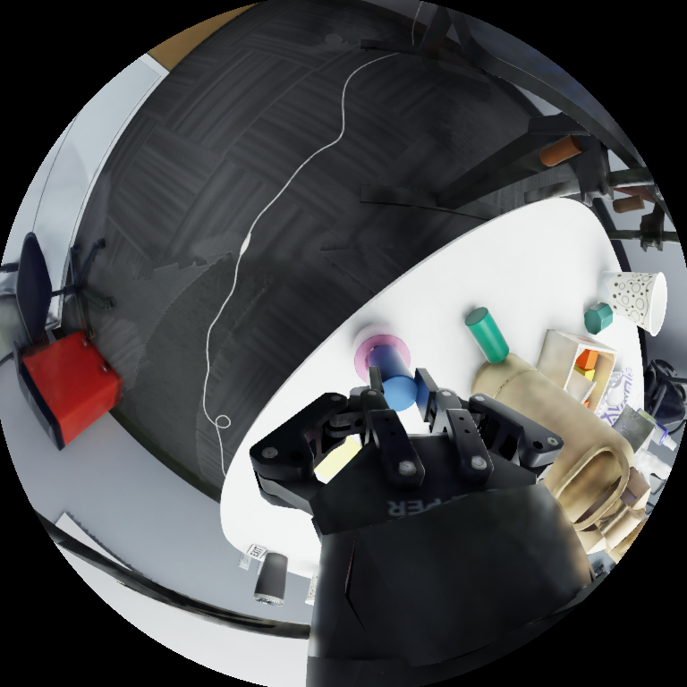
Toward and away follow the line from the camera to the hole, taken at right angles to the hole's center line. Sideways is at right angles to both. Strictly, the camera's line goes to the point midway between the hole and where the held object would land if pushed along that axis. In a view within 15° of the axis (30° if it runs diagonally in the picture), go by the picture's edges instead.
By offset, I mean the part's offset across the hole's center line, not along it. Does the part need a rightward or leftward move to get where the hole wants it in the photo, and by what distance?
Leftward, 2 mm
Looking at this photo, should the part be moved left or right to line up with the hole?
It should be moved left.
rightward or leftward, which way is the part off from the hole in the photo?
rightward
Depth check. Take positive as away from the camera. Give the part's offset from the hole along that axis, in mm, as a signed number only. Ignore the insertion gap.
-3
